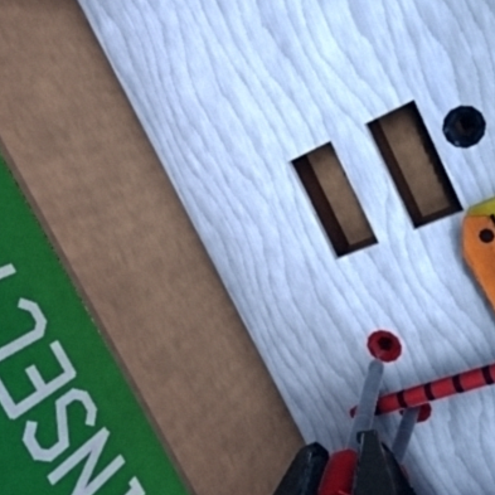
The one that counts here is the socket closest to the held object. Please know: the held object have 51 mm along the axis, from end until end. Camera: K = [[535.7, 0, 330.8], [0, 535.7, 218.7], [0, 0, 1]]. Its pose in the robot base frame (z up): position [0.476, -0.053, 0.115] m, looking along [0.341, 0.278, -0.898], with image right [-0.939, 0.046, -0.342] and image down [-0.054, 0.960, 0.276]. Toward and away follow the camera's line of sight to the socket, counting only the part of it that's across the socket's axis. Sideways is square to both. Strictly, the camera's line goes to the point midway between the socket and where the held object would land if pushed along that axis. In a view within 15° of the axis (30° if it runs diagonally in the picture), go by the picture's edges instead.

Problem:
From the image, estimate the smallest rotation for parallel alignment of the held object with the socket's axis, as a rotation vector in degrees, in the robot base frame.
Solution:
[-1, 8, 0]
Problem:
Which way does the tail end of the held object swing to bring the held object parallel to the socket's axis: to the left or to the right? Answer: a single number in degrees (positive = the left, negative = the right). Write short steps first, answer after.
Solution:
Leading end at [377, 360]
30 mm back along its center line: [359, 434]
If it were straight, that would be at [339, 434]
The difference has a component of 17.3 px to the right
At about 4.95 px/mm, that's 17.3 / 4.95 = 3.5 mm
Its tail end leans asin(3.5 / 30) = 7° that way, so its leading end points to the left
So: 7
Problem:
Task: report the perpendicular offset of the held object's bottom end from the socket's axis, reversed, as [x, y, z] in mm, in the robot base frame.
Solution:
[1.4, 2.5, 0.0]
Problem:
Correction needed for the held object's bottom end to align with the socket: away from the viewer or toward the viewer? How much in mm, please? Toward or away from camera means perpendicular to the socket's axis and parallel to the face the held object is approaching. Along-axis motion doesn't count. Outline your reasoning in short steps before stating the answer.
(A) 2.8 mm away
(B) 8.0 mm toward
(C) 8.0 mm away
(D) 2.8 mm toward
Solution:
Leading end at [377, 360], socket at [384, 346]
Gap along the axis ≈ 11.9 mm
Pushed straight in, it lands at [389, 339]
Its miss has a component of 8.6 px toward the viewer
Scale that way ≈ 3.05 px/mm
Offset = 8.6 / 3.05 = 2.8 mm
So: A
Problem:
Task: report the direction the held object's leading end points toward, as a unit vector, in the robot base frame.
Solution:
[0.14, 0.02, -0.99]
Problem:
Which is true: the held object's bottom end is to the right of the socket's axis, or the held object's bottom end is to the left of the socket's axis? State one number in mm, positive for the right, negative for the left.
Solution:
0.2
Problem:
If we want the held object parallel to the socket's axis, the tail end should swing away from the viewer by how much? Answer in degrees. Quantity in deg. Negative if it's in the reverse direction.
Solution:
5
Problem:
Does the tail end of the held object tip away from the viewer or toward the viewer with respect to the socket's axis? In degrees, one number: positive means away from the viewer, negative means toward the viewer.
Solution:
-5
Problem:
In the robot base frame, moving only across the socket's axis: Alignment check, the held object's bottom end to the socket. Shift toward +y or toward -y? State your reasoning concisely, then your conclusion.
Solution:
Move to the right ≈ -0.2 mm, along [-0.91, 0.42, 0.00]
Move away from the viewer ≈ 2.8 mm, along [0.42, 0.91, 0.00]
y: -0.2 × 0.42 + 2.8 × 0.91 = 2.5 mm
So: +y
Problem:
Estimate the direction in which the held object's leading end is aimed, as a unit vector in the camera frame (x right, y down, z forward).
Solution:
[0.21, -0.26, 0.94]
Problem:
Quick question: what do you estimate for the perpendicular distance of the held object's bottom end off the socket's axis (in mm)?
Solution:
2.8 mm
